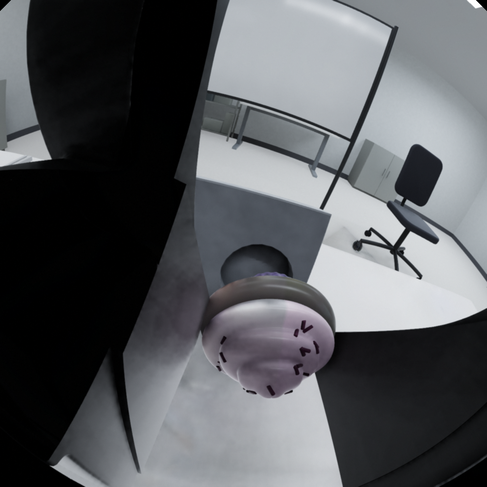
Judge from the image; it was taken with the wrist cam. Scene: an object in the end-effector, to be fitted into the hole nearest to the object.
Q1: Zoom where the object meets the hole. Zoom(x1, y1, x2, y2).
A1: zoom(130, 160, 410, 440)
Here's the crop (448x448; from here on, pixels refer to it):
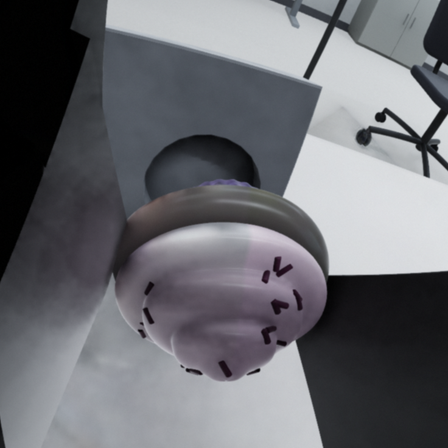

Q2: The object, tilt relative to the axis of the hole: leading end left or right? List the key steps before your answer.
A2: Leading end at (223, 218)
50 mm back along its center line: (226, 368)
If it were straight, that would be at (254, 348)
The difference has a component of 32.1 px left
At about 5.16 px/mm, that's 32.1 / 5.16 = 6.2 mm
Its back end leans asin(6.2 / 50) = 7° that way, so its leading end points right
=> Right

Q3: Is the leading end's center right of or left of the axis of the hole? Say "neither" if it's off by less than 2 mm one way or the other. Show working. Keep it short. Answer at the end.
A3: Leading end at (223, 218), hole at (202, 191)
Gap along the axis ≈ 19.6 mm
Pushed straight in, it lands at (216, 189)
Its miss has a component of 13.9 px right
Scale that way ≈ 2.89 px/mm
Offset = 13.9 / 2.89 = 4.8 mm
=> Right

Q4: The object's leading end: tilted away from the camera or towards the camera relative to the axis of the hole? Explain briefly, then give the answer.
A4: If it were straight, the object would be seen about 32° from end-on
It's seen about 39° from end-on
Its back end leans 39 - 32 = 7° away from the camera, so its leading end points towards the camera
=> Towards

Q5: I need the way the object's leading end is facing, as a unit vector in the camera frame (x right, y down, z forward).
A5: [0.07, -0.43, 0.90]

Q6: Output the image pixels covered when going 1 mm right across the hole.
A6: 2.9
